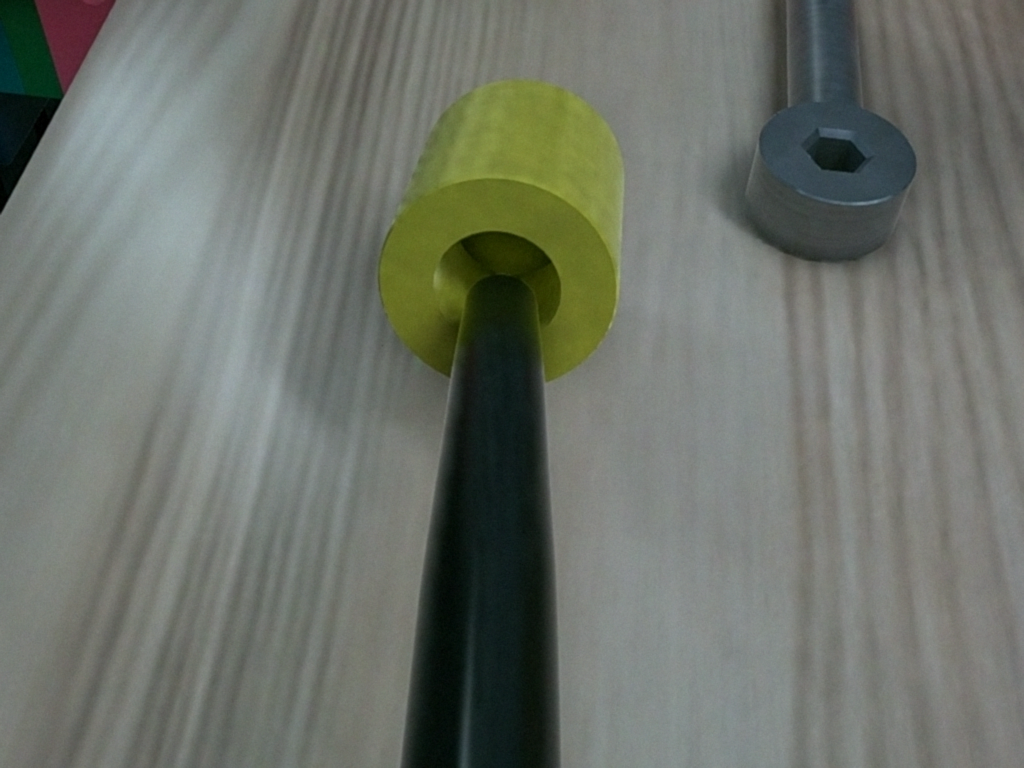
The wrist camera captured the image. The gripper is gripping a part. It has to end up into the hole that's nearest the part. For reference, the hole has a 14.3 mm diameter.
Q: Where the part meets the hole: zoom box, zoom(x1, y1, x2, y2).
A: zoom(250, 140, 610, 500)
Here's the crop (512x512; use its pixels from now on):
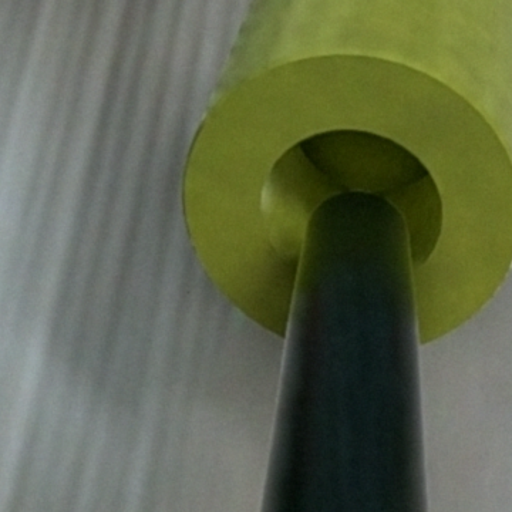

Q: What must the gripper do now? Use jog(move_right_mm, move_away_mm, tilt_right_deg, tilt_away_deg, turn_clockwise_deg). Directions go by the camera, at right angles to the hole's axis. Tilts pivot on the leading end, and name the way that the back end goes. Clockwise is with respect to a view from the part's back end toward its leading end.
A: jog(-0.6, -0.5, -5, -3, 0)
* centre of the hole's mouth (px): (351, 212)
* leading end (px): (357, 221)
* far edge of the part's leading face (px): (348, 262)
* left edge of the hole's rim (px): (261, 192)
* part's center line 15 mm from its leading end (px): (352, 334)
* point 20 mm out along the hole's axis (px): (320, 350)
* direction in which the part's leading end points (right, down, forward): [0.02, -0.59, 0.81]
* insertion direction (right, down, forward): [0.10, -0.54, 0.84]

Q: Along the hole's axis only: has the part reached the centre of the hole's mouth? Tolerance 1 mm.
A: yes
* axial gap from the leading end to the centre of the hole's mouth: 0 mm
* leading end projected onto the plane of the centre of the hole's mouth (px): (357, 219)
